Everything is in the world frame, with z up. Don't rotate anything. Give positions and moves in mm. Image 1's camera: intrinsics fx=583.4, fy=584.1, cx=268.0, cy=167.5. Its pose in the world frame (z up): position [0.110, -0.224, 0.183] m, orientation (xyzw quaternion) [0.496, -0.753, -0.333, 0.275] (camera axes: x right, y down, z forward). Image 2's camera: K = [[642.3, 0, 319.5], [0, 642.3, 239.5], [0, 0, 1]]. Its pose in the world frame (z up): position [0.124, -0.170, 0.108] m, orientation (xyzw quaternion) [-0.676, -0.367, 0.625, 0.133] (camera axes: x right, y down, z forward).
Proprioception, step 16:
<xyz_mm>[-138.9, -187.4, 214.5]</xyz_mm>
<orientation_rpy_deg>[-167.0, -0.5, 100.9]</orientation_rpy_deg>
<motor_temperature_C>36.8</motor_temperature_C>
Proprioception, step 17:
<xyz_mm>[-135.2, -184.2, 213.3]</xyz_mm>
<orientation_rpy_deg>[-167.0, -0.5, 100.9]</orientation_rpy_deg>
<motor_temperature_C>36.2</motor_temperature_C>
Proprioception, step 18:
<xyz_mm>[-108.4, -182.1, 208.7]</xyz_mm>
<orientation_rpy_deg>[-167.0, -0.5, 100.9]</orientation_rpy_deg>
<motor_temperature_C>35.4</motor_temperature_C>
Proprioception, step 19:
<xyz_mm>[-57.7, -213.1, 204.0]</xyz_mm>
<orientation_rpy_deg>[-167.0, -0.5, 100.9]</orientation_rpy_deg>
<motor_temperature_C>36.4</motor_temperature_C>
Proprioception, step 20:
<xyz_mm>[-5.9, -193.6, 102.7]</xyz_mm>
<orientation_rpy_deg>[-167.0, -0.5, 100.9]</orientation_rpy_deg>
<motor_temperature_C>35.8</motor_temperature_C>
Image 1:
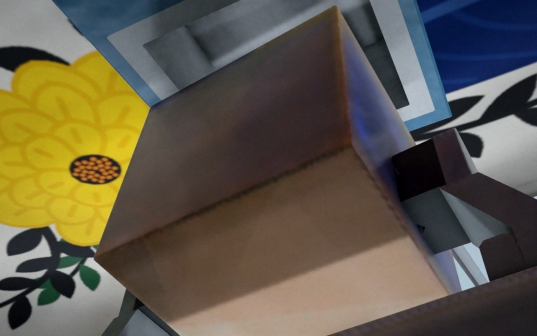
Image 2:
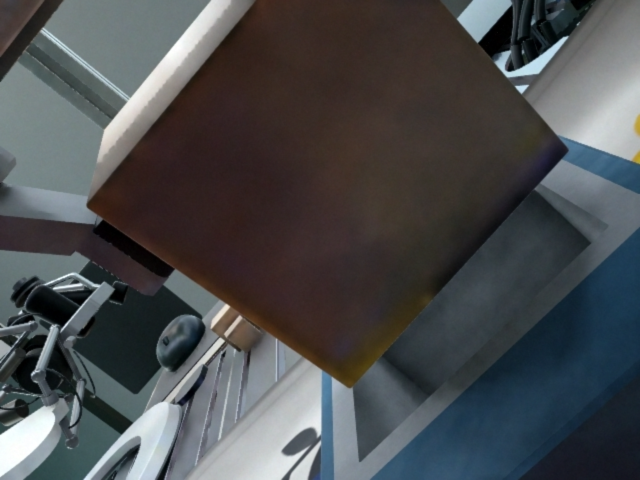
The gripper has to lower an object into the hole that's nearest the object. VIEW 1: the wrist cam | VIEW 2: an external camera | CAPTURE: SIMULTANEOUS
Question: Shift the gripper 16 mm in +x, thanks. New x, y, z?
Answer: [10.1, -193.6, 102.7]
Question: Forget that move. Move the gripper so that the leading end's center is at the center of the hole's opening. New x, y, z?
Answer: [2.7, -196.3, 87.0]
